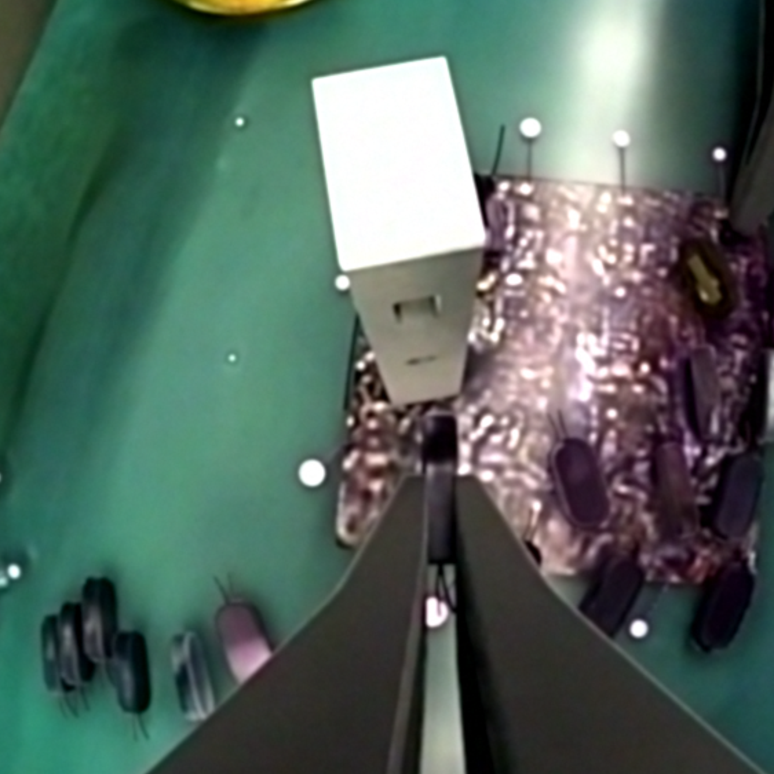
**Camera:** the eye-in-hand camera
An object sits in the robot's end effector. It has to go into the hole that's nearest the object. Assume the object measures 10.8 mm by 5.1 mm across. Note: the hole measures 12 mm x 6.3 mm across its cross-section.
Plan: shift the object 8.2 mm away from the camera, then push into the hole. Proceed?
Not yet. That move goes the wrong way. Tilt the object's tail end 10° right, pivoting on its leading end. Shift the object 8.2 mm toward the camera. Then guide it straight in.
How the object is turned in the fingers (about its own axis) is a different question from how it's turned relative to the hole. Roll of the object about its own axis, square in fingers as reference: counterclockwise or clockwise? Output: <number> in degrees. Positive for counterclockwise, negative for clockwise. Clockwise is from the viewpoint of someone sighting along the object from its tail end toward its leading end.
0
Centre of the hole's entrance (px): (417, 310)
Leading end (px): (439, 413)
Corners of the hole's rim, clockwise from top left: (391, 303), (439, 294), (439, 317), (396, 325)
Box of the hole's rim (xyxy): [391, 294, 439, 325]
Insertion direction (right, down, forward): [-0.18, -0.94, 0.29]
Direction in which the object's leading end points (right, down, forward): [-0.01, -0.96, 0.29]
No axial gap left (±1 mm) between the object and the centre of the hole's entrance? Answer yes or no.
No
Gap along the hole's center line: 13.2 mm
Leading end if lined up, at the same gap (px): (434, 405)
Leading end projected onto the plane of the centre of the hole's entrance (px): (422, 324)
